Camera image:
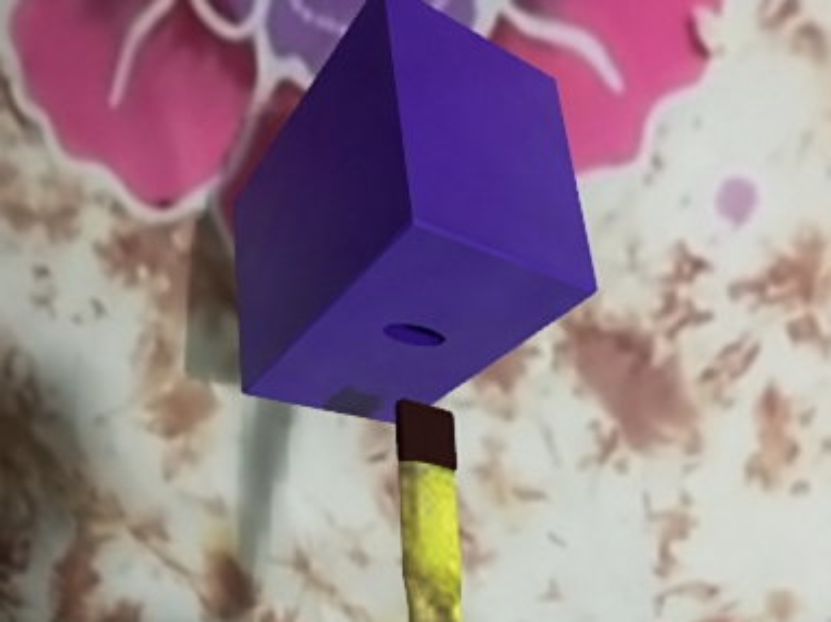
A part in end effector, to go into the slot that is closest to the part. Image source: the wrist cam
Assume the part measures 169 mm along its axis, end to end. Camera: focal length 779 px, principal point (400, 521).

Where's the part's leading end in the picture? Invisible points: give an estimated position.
(424, 406)

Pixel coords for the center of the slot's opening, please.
(414, 335)

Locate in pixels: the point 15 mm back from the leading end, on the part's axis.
(429, 501)

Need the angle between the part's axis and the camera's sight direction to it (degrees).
64 degrees

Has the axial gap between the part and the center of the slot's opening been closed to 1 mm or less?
no

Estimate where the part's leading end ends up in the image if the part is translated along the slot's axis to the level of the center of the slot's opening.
(415, 329)

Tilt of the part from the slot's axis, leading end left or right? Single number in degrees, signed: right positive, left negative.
4

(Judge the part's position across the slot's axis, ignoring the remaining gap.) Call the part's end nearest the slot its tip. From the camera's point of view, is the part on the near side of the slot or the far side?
The near side.

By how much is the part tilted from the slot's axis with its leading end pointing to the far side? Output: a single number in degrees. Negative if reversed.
1
